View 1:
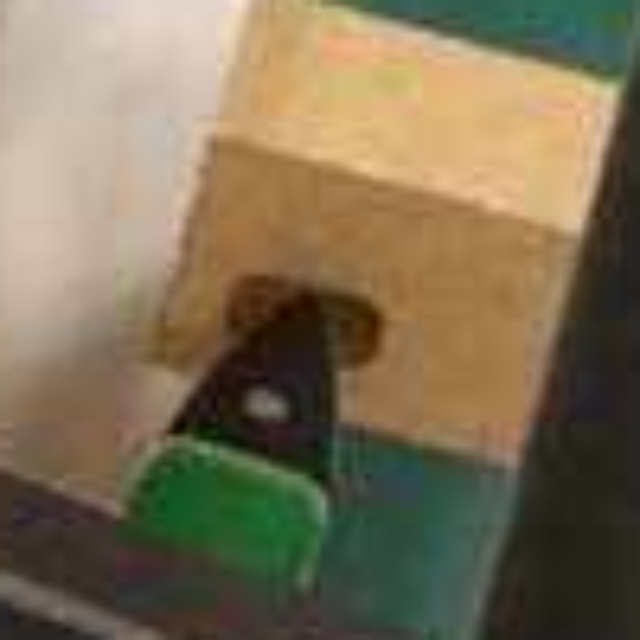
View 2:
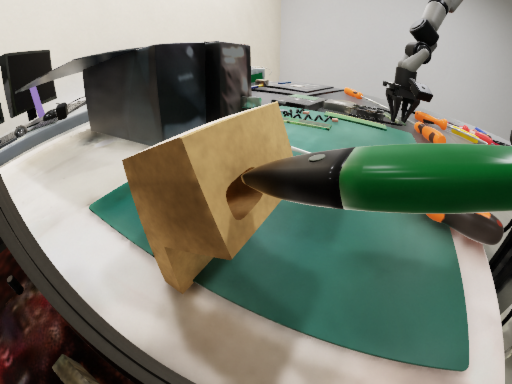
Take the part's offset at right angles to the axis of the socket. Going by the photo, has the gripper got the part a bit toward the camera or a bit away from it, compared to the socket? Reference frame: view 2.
A bit toward the camera, 2.4 mm.
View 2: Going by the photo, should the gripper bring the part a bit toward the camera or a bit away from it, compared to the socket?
A bit away from the camera, 2.4 mm.
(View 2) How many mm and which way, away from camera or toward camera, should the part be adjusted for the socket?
2.4 mm away from the camera.
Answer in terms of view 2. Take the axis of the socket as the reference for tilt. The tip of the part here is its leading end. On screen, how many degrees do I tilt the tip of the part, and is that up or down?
3.3°, down
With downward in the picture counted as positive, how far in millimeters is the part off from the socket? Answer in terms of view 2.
-5.0 mm
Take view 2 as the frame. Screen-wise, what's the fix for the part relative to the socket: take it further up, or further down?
Take it further down on the screen.
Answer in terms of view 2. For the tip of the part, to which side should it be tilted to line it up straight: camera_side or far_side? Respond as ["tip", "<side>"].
["tip", "camera_side"]
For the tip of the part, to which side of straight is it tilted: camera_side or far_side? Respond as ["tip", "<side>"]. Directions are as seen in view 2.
["tip", "far_side"]
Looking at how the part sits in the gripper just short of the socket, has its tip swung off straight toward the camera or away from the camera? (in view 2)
Its tip has swung 6.6° away from the camera.
